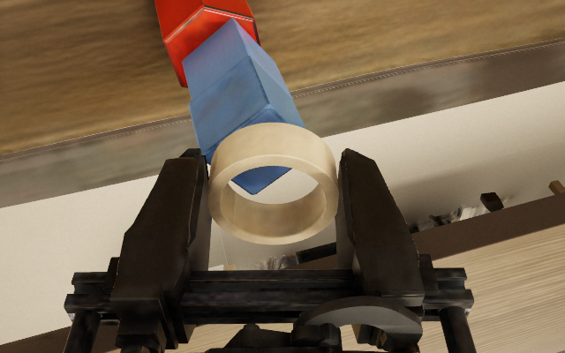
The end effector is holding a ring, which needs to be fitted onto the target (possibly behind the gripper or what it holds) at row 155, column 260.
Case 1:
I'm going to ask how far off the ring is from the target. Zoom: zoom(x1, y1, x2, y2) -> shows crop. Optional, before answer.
zoom(150, 80, 370, 300)
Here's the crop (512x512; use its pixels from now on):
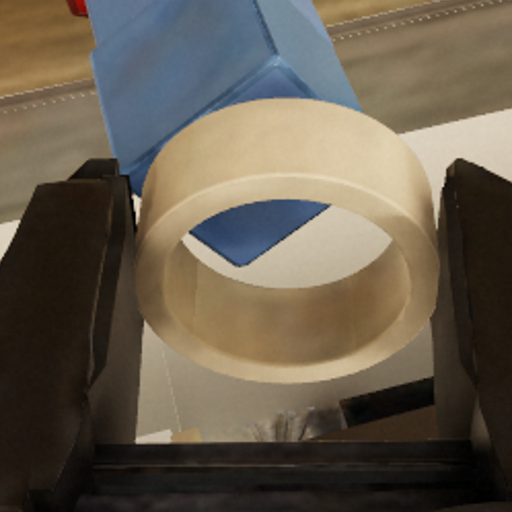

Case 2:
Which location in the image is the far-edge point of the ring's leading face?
(317, 302)

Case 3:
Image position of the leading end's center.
(287, 209)

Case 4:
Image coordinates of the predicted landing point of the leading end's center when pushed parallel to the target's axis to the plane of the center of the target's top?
(273, 173)

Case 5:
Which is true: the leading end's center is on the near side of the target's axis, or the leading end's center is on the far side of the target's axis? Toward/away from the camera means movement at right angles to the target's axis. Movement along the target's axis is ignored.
far side

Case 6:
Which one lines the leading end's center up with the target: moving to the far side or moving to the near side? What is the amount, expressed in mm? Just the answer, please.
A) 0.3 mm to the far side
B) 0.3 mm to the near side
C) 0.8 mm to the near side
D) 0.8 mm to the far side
C

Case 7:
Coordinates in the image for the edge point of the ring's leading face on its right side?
(430, 183)

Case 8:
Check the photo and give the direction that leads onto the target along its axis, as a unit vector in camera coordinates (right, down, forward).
[-0.26, -0.69, 0.67]

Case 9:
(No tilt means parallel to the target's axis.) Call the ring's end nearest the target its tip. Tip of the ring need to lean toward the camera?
Yes

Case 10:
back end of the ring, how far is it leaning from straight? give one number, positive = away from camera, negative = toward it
-4.5°

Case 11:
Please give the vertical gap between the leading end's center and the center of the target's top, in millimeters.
7.6 mm

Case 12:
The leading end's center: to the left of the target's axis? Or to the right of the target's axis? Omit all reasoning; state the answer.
right

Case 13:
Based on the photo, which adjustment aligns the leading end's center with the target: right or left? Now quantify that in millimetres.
left, 2.2 mm

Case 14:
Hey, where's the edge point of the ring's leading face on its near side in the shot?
(251, 98)

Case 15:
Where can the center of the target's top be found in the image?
(258, 174)

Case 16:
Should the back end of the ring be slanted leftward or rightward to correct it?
It should be slanted rightward.

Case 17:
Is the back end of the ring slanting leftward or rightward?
It slants leftward.

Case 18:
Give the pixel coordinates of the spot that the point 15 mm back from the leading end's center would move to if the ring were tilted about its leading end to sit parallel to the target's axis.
(315, 287)
